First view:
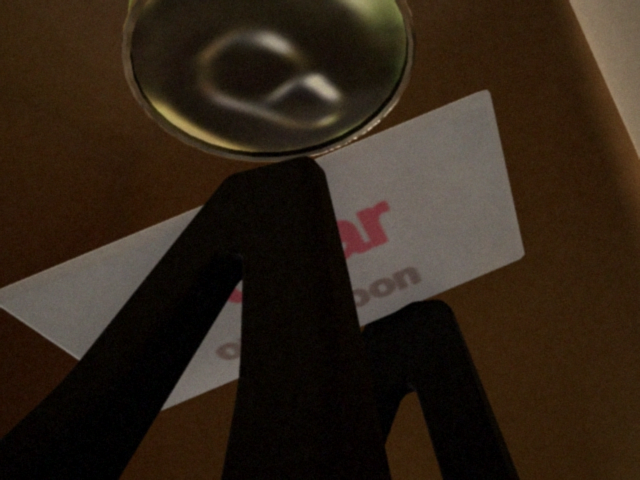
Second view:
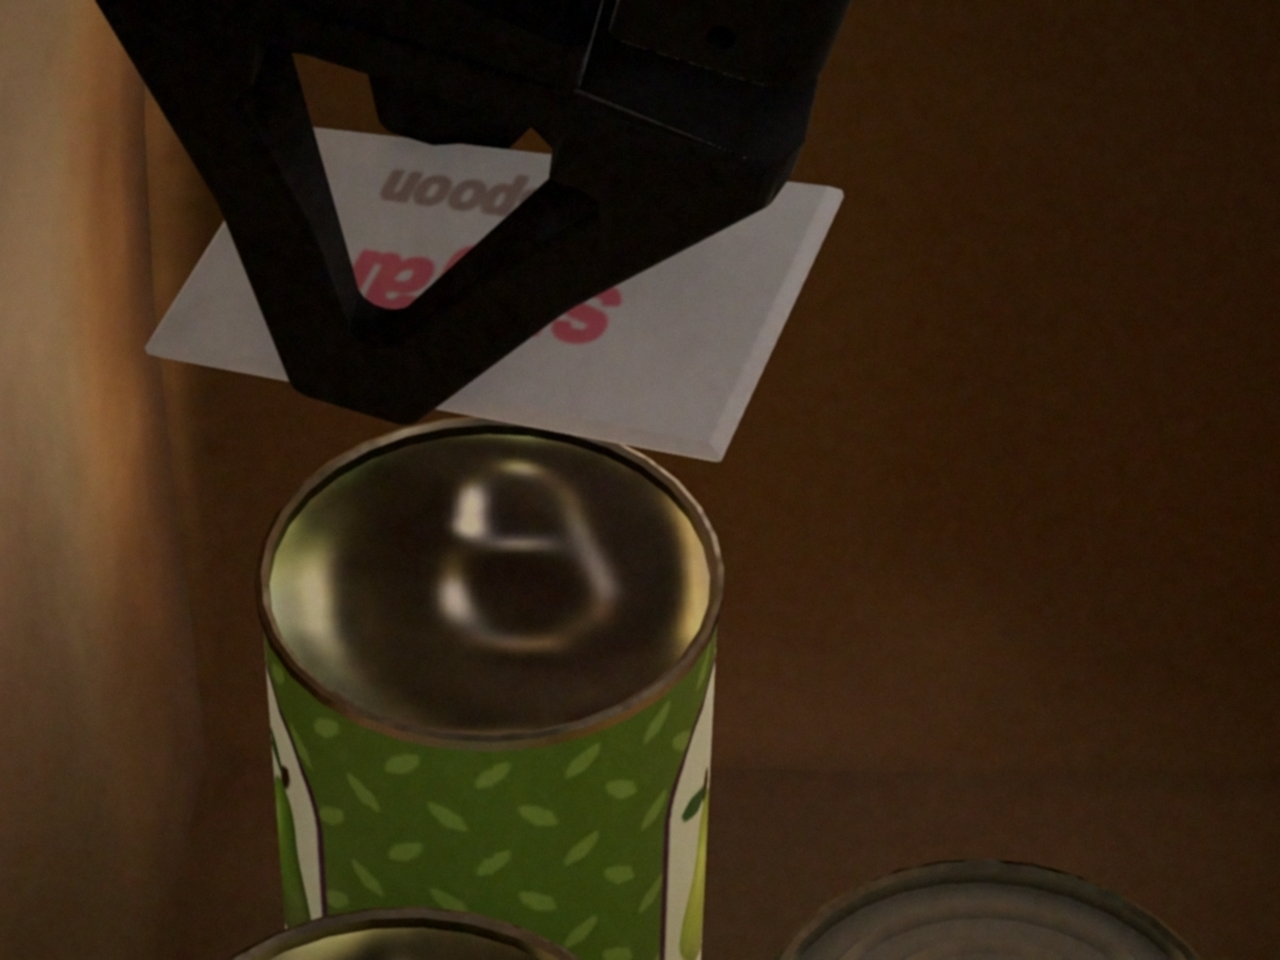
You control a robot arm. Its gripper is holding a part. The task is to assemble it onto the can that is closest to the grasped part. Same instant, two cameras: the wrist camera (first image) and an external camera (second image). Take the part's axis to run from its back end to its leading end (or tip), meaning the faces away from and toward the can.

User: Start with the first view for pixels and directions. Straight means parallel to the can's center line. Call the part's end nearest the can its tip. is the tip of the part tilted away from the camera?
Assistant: yes
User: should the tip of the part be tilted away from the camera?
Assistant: no
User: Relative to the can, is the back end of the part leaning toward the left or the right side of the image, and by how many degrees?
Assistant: Toward the right side, 9 degrees
